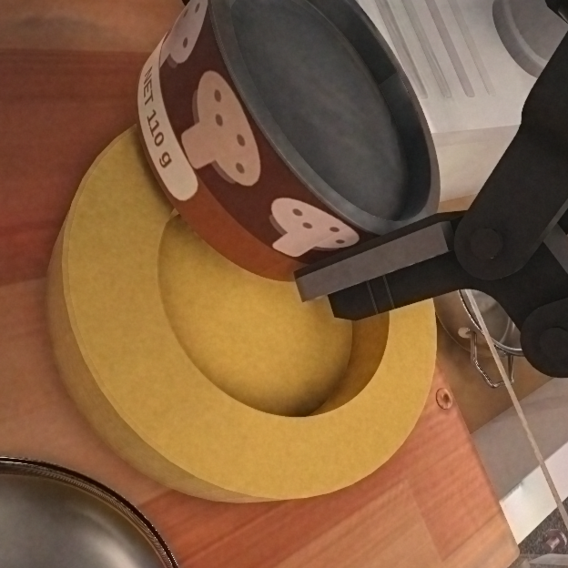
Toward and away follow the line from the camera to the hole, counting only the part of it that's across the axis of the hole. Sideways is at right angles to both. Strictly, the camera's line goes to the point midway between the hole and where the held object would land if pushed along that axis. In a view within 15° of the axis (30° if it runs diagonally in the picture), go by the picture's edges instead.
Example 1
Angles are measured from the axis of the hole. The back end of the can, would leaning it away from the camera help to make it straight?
No
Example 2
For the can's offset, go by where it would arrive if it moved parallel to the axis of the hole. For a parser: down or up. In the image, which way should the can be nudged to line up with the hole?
down
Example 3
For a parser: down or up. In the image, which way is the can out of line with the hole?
up
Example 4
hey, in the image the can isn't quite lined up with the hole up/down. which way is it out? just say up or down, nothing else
up
